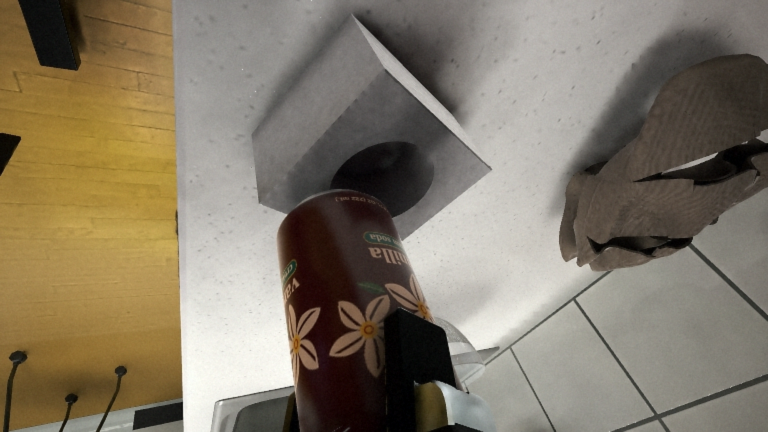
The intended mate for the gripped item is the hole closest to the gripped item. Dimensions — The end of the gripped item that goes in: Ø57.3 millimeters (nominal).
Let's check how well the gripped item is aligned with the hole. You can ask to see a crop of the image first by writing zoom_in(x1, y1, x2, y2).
zoom_in(150, 42, 540, 432)
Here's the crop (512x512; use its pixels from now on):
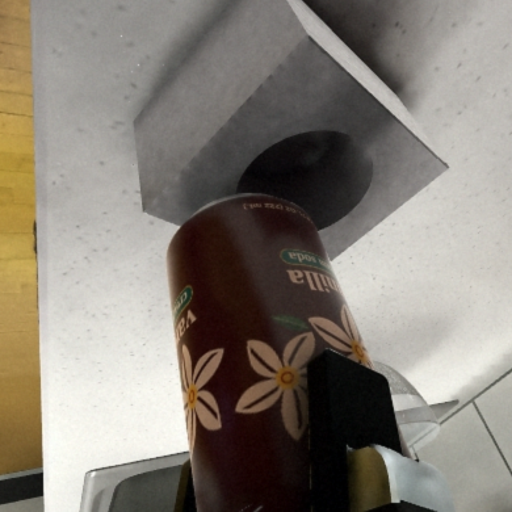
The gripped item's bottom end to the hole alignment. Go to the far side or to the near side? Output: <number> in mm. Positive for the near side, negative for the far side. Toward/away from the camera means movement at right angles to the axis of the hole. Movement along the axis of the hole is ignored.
0.3
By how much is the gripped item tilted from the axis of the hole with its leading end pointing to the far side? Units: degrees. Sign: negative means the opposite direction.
1
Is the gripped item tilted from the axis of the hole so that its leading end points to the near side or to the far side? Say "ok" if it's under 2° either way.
ok
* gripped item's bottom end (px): [239, 235]
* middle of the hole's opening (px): [306, 189]
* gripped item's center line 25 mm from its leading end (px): [253, 287]
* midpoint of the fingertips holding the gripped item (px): [276, 408]
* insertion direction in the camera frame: [-0.29, -0.73, 0.61]
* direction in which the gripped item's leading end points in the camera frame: [-0.29, -0.73, 0.62]
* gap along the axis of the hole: 11.3 mm
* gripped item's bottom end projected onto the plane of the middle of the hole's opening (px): [233, 214]
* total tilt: 1°
